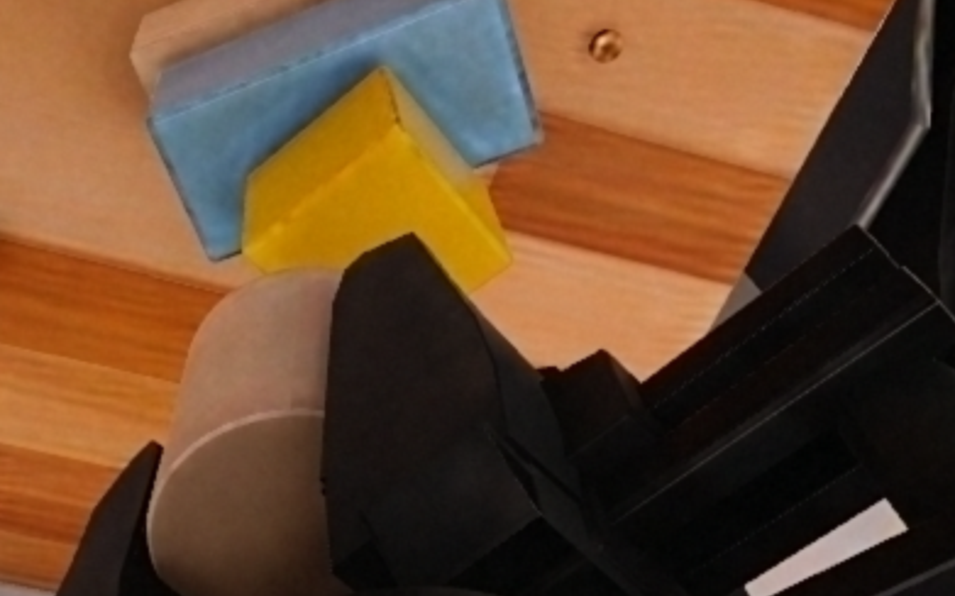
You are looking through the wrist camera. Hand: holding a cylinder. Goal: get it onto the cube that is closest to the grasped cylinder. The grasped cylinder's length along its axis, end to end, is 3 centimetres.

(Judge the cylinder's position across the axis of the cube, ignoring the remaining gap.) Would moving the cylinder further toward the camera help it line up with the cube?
No
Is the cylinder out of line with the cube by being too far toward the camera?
Yes
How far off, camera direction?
5.9 mm too close to the camera.
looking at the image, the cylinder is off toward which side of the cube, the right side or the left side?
the left side
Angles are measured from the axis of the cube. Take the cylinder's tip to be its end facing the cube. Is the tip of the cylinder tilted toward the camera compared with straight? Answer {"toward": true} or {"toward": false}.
{"toward": false}
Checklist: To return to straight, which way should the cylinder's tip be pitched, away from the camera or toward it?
The tip should be pitched 2° toward the camera.
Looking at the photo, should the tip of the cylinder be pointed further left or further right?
It should be pointed further left.
